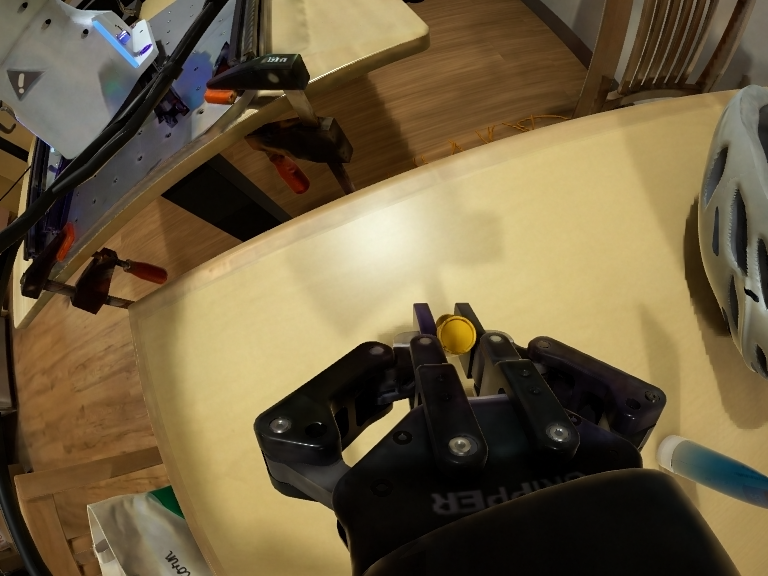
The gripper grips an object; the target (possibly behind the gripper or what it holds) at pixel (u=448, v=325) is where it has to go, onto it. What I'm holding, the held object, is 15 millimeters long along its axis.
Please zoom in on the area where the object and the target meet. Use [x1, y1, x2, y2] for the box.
[390, 300, 490, 400]
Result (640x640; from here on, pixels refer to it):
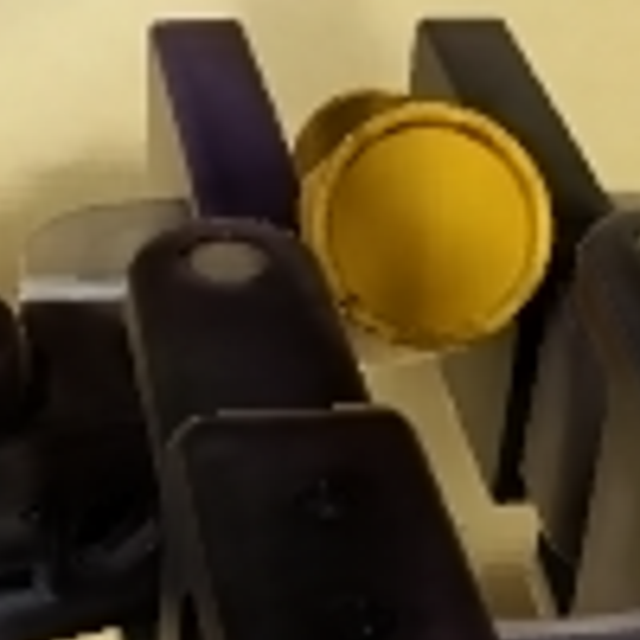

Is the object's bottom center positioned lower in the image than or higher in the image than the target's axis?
Lower

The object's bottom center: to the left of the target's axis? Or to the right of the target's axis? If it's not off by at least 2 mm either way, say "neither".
neither

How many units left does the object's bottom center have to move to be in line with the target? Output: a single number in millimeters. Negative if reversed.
-0.6

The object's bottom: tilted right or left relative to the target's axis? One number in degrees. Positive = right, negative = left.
-9

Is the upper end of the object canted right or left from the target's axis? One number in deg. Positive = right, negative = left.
+9

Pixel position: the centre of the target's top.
(376, 161)

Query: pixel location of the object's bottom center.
(385, 254)

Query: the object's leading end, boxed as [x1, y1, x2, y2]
[275, 144, 493, 366]

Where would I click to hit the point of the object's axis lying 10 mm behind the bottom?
(416, 236)

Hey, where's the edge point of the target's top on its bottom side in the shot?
(378, 230)

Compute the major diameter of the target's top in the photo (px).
138

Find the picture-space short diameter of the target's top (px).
135

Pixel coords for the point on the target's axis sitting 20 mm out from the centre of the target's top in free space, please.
(385, 145)

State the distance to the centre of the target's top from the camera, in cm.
18.1 cm

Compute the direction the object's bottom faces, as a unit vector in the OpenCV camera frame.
[-0.01, 0.27, 0.96]

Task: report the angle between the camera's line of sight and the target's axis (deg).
4

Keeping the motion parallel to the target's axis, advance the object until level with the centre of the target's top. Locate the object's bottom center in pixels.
(371, 260)

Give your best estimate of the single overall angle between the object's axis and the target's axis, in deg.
11
